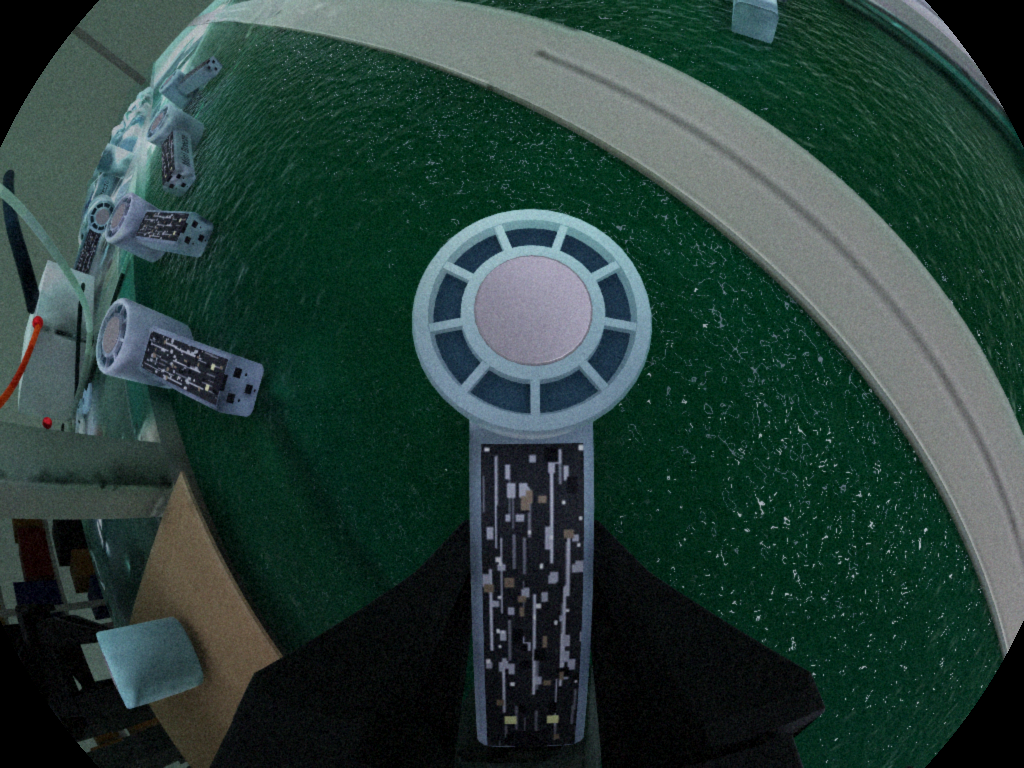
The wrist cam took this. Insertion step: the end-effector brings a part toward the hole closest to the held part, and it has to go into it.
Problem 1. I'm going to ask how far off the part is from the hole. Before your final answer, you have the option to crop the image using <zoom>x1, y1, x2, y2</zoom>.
<zoom>270, 258, 780, 768</zoom>
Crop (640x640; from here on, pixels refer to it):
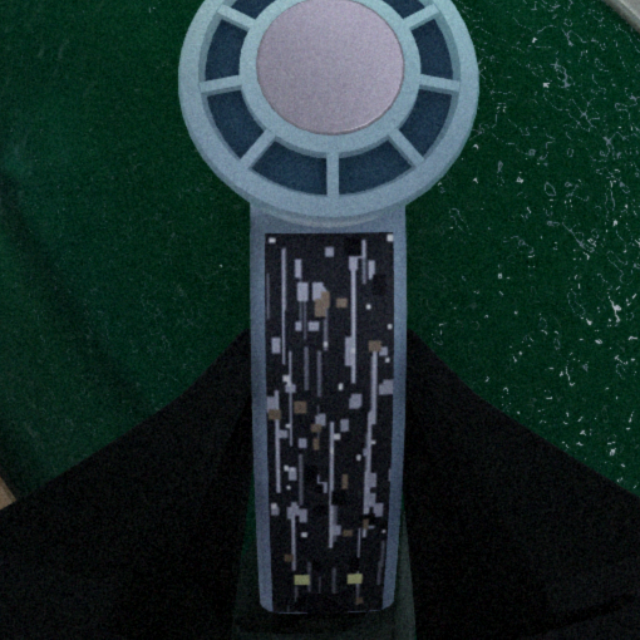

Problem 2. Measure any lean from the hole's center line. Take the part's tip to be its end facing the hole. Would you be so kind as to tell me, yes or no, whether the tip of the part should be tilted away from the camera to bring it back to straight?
No

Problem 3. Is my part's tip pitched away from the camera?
Yes.

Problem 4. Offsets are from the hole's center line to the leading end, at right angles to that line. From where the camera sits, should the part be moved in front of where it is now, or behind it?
behind

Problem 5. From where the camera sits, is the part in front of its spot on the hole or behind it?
in front

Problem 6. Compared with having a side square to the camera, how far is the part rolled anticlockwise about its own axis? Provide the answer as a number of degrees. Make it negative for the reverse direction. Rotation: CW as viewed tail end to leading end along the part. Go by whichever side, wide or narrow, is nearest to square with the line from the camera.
1.9
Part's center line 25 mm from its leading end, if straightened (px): (303, 501)
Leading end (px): (325, 577)
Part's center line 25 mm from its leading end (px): (326, 500)
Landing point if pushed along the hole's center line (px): (331, 596)

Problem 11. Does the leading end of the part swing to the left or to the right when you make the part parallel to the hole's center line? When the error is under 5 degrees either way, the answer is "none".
Right

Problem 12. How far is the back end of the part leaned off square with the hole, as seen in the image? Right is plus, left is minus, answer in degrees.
11.8°
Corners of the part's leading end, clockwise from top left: (268, 545), (380, 543), (397, 611), (257, 614)
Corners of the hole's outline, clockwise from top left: (265, 564), (375, 557), (362, 631), (228, 631)

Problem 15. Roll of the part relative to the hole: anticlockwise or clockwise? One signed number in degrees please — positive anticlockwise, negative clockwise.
11.3

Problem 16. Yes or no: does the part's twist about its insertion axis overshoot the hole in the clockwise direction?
No
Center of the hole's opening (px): (307, 595)
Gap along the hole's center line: 6.9 mm
